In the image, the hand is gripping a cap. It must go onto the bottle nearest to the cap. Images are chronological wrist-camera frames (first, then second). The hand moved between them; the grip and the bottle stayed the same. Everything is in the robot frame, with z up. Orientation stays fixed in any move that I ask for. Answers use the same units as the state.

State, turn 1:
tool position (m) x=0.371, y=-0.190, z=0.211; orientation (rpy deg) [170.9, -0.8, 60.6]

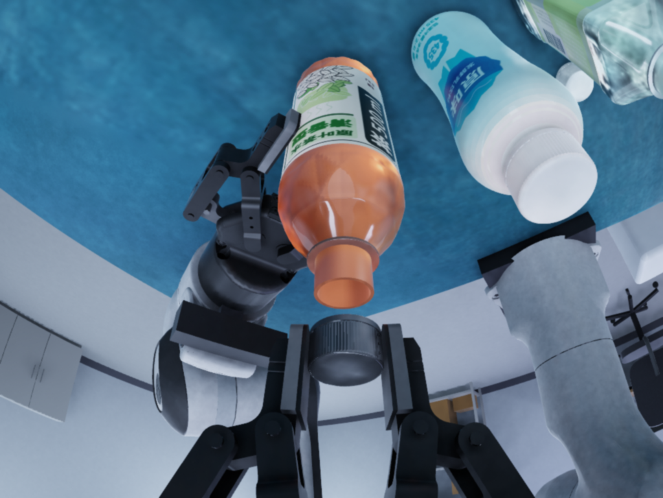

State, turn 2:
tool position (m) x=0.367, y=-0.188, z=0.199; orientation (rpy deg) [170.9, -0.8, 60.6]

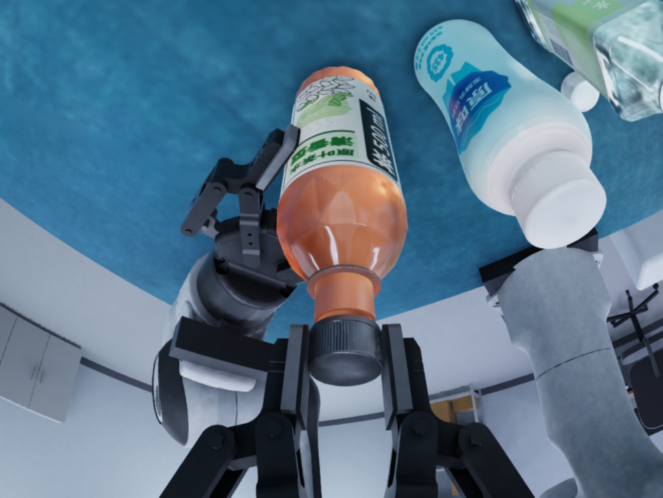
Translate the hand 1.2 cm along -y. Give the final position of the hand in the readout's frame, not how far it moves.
x=0.367, y=-0.200, z=0.199

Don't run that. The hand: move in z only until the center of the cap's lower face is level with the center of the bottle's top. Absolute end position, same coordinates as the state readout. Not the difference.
x=0.367, y=-0.188, z=0.196
